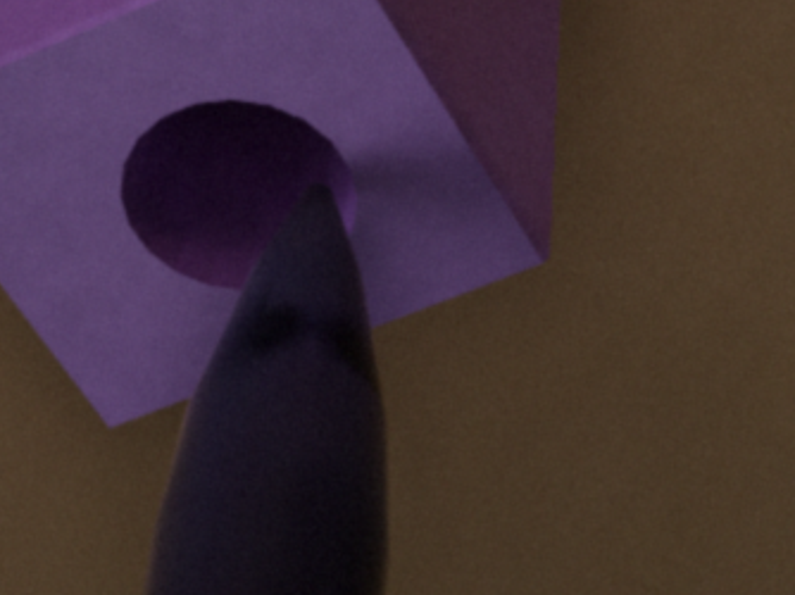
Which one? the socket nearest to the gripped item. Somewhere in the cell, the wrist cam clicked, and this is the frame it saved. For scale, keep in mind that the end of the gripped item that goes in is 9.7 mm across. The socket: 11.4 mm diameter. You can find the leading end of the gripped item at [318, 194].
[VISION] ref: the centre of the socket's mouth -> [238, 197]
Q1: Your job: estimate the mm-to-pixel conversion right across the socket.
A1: 20.7
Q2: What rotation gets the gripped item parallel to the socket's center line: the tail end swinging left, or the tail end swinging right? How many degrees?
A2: Left, 1°
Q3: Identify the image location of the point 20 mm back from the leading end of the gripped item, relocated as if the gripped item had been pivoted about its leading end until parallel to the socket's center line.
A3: [271, 486]
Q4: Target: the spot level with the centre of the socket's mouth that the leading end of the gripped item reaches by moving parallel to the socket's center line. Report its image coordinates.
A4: [322, 173]
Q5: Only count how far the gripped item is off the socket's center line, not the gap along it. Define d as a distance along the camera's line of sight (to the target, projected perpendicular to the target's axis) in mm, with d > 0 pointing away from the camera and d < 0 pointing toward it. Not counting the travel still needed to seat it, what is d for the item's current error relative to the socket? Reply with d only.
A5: -2.3
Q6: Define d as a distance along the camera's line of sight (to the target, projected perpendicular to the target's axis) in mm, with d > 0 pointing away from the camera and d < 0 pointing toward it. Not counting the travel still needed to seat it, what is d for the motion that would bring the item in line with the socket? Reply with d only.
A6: 2.3
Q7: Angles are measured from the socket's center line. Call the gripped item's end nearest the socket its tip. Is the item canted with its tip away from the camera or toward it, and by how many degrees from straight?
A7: Tip toward the camera, 2°
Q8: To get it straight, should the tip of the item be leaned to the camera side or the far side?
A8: Lean it 2° to the far side.
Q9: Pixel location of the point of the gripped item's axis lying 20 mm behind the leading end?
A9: [277, 502]
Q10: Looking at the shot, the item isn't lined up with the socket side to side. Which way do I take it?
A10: Left
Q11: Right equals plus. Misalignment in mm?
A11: 3.7 mm
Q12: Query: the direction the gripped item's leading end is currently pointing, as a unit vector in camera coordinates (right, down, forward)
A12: [0.03, -0.56, 0.83]
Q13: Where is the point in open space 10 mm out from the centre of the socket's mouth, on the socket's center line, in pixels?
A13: [211, 331]
